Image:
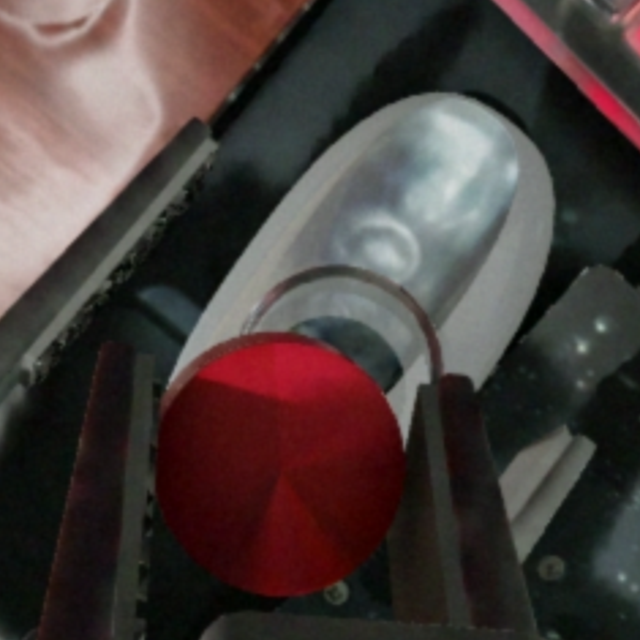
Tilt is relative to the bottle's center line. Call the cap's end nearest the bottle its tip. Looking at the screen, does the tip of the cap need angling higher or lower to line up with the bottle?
Higher
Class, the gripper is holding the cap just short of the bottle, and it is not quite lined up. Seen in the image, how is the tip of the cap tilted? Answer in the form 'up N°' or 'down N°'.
down 4°
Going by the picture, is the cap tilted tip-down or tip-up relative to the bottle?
tip-down
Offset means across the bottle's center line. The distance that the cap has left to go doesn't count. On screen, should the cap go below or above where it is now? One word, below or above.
above
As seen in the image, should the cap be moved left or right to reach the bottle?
Right
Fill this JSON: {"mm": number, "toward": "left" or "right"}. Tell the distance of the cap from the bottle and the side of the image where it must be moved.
{"mm": 7, "toward": "right"}
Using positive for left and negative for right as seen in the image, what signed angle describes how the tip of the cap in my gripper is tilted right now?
8°
